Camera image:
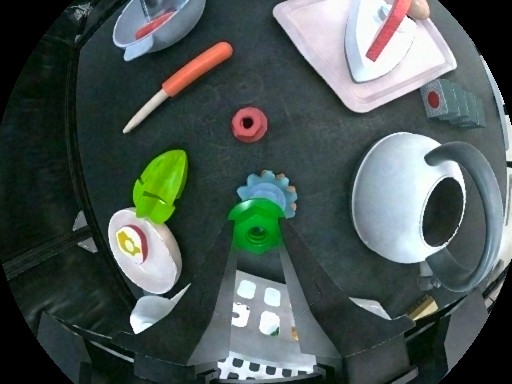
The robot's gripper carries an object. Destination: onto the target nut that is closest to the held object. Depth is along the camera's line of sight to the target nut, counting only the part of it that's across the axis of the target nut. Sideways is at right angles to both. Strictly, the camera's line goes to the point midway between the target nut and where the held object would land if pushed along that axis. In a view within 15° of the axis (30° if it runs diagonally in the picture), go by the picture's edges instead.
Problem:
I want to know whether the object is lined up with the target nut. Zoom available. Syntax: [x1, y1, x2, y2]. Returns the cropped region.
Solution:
[200, 180, 310, 290]
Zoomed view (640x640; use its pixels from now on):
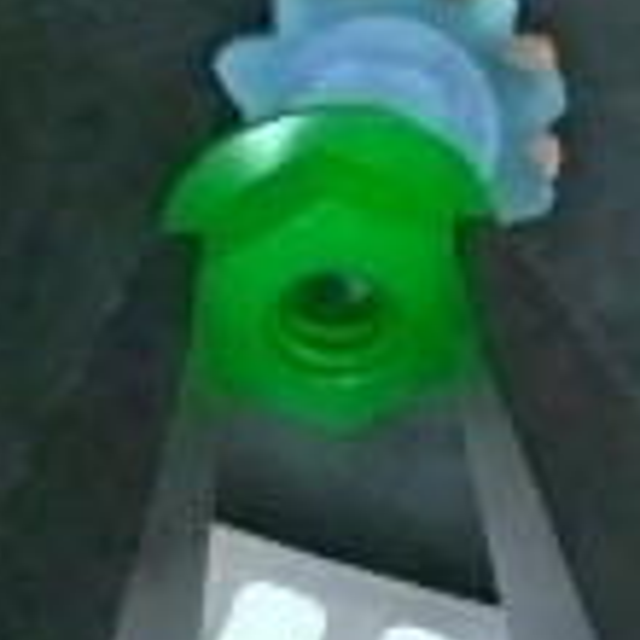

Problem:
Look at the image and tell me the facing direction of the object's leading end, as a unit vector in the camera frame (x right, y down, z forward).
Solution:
[-0.03, -0.44, 0.90]

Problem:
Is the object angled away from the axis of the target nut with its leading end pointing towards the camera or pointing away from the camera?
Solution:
towards

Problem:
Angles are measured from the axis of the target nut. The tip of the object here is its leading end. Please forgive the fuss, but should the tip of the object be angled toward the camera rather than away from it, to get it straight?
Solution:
No

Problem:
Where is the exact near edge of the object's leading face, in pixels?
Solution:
(403, 113)

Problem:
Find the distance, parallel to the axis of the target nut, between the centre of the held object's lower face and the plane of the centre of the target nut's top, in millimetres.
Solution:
Hard to tell from this far: probably 34 to 49 mm. A closer look would settle it.

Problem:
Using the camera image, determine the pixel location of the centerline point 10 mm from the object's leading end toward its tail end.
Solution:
(333, 313)

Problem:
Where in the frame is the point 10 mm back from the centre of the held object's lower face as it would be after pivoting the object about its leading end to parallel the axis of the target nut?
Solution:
(312, 288)

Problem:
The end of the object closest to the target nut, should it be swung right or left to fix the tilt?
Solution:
It should be swung right.

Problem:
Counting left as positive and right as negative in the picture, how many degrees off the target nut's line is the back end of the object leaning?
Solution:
-16°

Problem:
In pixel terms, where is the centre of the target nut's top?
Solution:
(372, 151)

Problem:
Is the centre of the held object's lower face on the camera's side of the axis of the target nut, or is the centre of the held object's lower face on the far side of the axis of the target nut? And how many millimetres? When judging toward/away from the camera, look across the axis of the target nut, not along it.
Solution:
0 mm

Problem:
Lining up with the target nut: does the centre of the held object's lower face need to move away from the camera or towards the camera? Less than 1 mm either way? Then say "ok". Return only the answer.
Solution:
ok

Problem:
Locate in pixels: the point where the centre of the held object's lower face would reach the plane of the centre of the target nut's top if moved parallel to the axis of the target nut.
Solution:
(374, 155)

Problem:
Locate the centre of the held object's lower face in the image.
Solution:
(330, 251)

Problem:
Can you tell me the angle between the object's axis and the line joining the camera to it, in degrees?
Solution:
36°

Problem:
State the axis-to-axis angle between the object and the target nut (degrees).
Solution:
19°
